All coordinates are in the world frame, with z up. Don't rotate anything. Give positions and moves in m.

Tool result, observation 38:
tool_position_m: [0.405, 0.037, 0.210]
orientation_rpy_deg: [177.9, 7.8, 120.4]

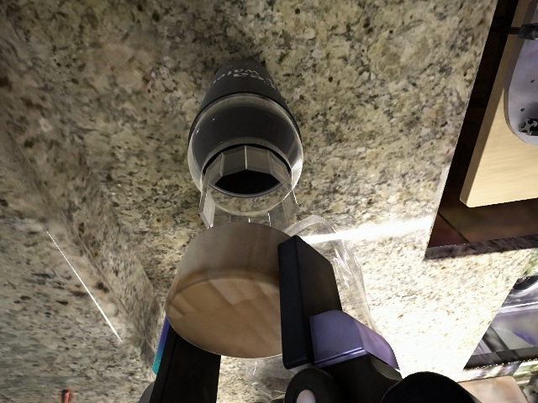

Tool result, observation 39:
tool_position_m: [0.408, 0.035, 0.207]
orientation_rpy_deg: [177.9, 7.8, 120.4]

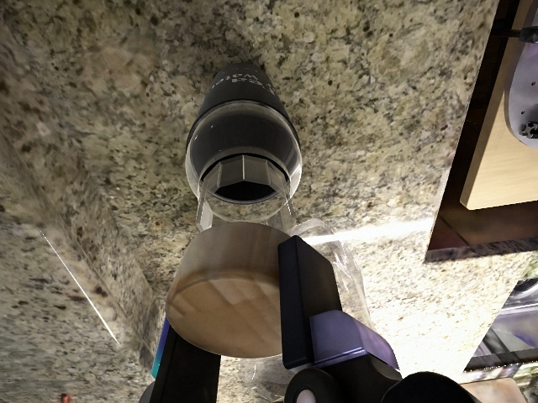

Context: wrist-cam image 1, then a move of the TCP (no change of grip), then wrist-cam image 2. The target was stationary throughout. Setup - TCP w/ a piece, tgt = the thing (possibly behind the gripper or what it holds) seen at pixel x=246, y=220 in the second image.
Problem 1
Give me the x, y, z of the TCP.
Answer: [0.408, 0.035, 0.207]
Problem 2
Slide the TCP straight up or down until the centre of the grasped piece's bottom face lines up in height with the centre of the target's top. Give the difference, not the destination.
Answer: [0.000, 0.000, -0.019]
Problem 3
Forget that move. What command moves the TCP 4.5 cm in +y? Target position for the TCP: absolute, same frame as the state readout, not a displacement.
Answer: [0.408, 0.080, 0.207]
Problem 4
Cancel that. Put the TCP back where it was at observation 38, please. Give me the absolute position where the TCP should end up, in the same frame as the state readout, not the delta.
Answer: [0.405, 0.037, 0.210]
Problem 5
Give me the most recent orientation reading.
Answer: [177.9, 7.8, 120.4]
